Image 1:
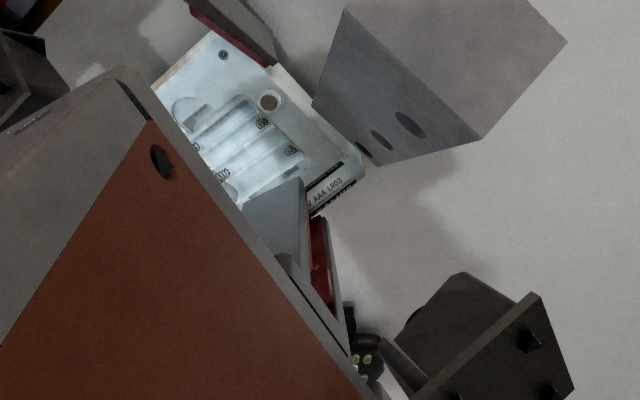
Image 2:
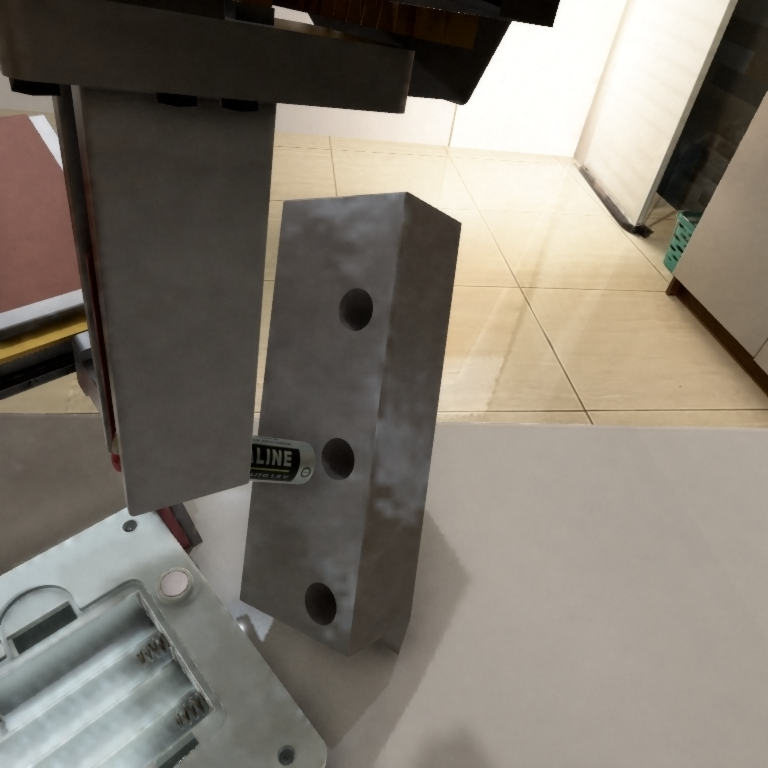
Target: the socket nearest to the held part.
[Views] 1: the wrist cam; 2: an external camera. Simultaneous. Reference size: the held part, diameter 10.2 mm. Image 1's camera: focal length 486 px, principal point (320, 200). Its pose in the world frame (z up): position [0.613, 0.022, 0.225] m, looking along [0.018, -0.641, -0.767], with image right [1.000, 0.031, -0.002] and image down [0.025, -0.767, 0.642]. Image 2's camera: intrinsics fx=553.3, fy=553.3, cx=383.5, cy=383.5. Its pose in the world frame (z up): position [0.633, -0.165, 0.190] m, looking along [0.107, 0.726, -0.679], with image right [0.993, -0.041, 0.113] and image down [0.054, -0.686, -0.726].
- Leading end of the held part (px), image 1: (357, 164)
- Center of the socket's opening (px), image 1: (381, 140)
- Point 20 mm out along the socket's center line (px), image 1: (344, 181)
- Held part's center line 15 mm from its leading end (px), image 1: (325, 189)
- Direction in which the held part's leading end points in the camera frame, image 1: [0.78, -0.60, 0.19]
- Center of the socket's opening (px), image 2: (337, 459)
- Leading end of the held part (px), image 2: (303, 463)
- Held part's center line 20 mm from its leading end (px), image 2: (230, 455)
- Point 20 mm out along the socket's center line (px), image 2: (282, 467)
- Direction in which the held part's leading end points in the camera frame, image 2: [0.69, 0.18, 0.70]
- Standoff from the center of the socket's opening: 12 mm
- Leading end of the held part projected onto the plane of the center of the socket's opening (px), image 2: (335, 458)
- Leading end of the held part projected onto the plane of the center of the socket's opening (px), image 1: (380, 138)

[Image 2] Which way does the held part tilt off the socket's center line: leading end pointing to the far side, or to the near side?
Near side

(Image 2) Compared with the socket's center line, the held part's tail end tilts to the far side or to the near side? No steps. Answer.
Far side

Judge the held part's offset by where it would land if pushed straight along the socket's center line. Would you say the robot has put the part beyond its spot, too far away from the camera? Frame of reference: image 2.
Yes

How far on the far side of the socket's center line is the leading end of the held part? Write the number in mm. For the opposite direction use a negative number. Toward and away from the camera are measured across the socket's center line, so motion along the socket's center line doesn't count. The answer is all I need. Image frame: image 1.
0
